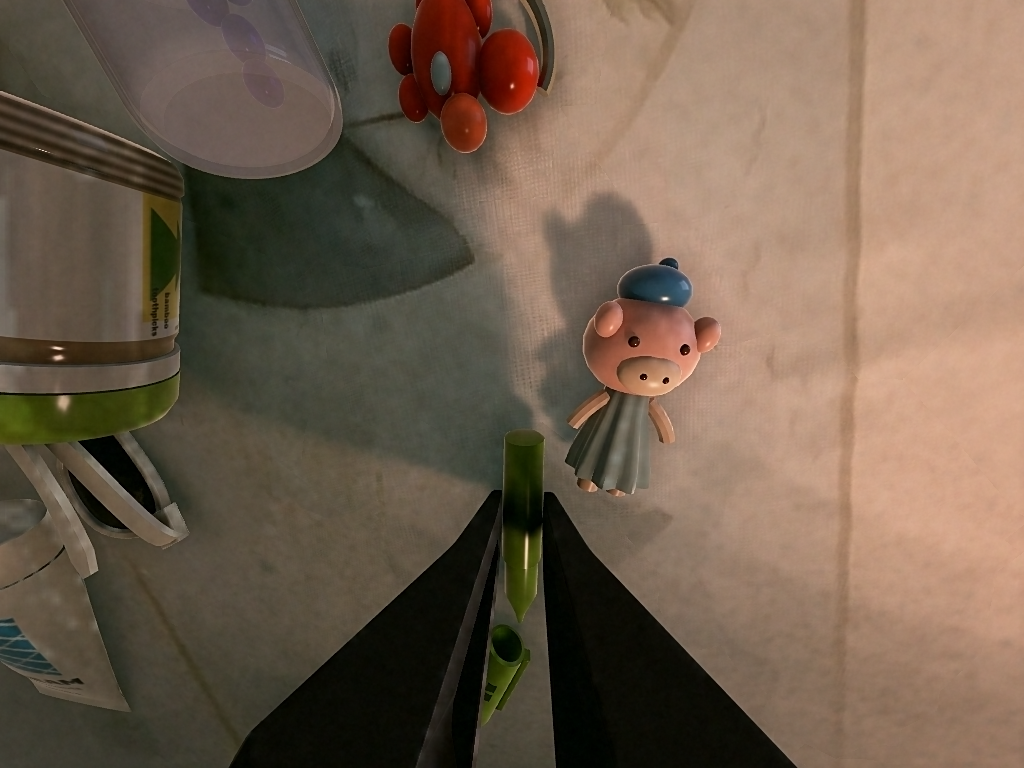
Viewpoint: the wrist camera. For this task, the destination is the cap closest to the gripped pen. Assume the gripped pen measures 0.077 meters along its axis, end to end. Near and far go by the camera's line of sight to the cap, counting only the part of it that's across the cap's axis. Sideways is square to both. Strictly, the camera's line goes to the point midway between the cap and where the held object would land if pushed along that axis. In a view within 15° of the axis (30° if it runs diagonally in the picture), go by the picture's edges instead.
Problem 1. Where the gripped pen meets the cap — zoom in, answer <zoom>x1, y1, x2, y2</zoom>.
<zoom>480, 560, 610, 690</zoom>
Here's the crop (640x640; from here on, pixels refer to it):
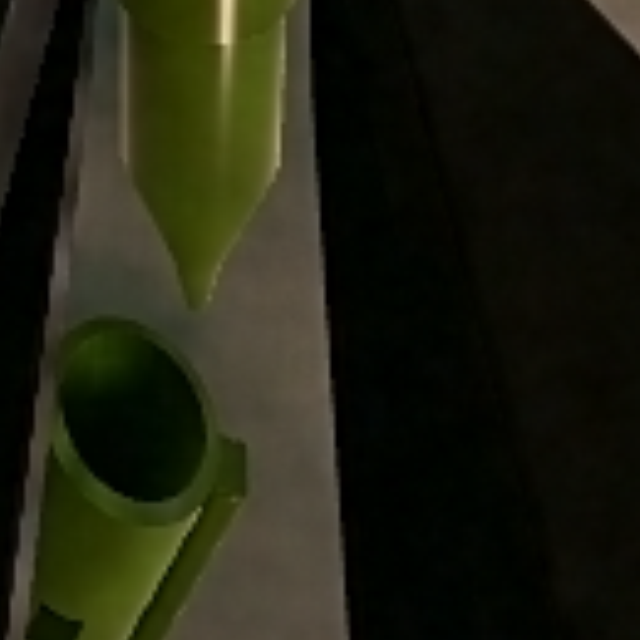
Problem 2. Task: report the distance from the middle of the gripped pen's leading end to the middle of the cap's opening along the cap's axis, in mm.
13
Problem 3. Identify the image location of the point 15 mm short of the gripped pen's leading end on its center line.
(200, 145)
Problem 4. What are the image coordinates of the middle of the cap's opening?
(133, 413)
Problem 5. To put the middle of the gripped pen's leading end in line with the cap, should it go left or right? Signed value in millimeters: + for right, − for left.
0
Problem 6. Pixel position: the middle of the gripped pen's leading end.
(196, 302)
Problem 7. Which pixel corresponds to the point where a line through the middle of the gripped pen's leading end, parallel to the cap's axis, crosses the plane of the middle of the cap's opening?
(136, 414)
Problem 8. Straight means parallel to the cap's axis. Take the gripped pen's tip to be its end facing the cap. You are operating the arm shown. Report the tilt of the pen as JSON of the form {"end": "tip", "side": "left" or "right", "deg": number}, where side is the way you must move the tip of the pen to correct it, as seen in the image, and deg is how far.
{"end": "tip", "side": "left", "deg": 19.5}
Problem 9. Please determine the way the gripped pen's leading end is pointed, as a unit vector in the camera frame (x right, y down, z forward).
[-0.01, 0.97, 0.24]
